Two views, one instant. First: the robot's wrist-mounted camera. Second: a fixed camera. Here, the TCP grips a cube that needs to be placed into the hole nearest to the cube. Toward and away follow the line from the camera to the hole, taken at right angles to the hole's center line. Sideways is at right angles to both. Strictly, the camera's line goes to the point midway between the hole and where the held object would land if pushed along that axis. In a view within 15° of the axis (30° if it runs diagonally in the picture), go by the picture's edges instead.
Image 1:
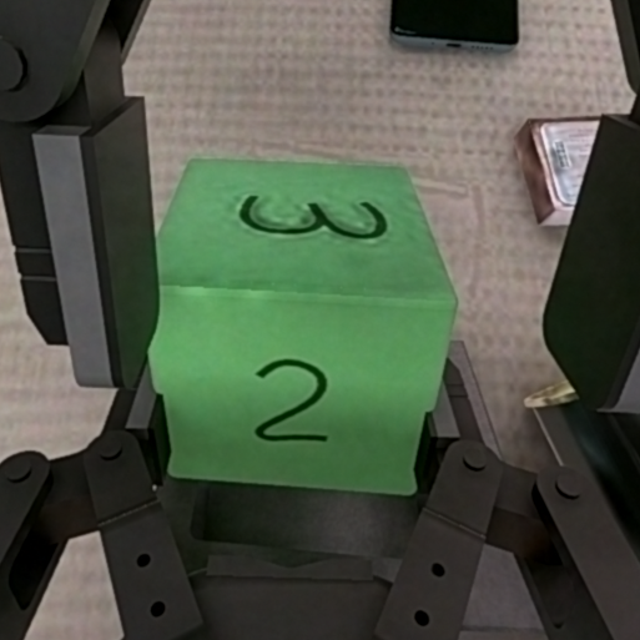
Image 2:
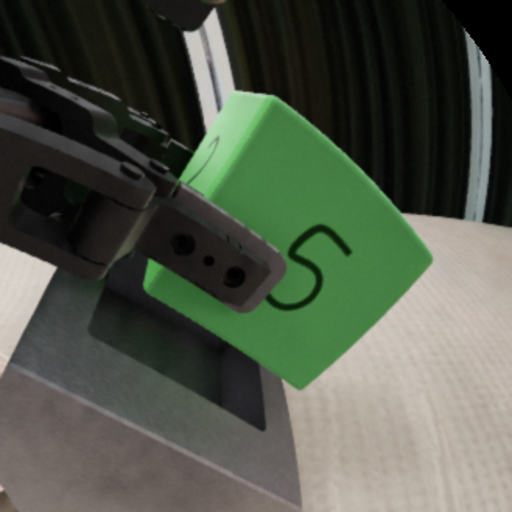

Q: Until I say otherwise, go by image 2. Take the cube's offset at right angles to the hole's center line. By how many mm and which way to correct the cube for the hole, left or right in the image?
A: 2.8 mm left
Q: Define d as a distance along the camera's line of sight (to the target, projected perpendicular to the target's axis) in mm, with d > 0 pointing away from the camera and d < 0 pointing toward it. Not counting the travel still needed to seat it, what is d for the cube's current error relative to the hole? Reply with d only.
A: 10.3
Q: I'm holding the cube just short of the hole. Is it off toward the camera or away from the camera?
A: It's off away from the camera.
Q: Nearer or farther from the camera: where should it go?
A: nearer
